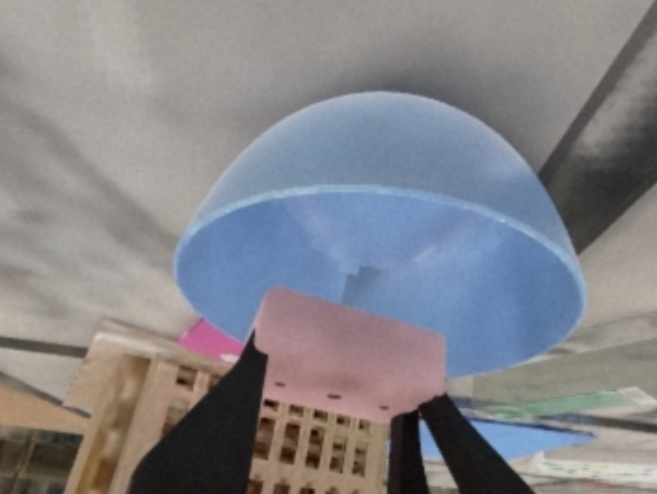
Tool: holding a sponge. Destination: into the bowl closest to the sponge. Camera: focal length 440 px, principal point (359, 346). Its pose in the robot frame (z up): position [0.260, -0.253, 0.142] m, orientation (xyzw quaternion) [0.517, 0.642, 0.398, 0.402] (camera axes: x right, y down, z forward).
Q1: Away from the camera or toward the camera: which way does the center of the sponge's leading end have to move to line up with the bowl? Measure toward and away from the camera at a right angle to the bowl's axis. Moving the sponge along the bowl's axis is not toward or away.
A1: Away

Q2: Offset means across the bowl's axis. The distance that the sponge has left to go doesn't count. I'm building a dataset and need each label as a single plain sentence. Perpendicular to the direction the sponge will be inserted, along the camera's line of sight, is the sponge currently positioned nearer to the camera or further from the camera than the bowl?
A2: It is positioned nearer to the camera.

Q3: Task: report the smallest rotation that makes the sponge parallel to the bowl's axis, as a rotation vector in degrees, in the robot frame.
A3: [0, 4, 0]

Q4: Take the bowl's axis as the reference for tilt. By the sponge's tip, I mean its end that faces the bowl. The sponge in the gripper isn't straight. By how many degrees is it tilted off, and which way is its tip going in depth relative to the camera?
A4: 4°, tip away from the camera

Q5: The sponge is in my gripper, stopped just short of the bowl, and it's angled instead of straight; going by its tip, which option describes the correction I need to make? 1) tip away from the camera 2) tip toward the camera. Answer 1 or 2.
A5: 2

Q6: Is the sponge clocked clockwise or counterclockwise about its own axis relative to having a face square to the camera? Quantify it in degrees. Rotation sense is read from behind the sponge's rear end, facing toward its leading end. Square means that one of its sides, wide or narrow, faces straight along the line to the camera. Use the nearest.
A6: Clockwise, 17°

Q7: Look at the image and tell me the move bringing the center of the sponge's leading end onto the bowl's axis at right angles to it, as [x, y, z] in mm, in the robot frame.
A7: [6.4, 11.8, 0.0]

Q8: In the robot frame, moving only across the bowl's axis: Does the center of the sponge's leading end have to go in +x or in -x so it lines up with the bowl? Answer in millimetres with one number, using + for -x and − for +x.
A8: -6

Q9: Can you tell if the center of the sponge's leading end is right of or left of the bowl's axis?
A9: Left

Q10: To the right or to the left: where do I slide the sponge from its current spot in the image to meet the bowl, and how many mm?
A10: To the right, 11 mm

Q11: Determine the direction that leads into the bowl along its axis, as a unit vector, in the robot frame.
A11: [0.00, 0.00, -1.00]

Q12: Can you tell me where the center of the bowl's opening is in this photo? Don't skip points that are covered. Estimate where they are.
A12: (373, 320)

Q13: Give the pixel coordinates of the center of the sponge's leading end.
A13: (342, 332)

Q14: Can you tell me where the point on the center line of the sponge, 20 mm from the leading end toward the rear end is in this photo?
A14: (335, 384)

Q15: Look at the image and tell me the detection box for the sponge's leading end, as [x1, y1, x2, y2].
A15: [248, 280, 446, 370]

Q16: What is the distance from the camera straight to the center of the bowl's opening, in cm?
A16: 17.2 cm

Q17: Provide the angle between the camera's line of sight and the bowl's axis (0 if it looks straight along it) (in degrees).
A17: 65°

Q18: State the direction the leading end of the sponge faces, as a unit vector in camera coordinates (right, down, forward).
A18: [0.10, -0.90, 0.42]

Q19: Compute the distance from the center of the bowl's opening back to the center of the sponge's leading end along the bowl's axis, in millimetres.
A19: 10 mm

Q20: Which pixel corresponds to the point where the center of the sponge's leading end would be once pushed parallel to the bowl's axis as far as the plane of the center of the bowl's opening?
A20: (345, 309)
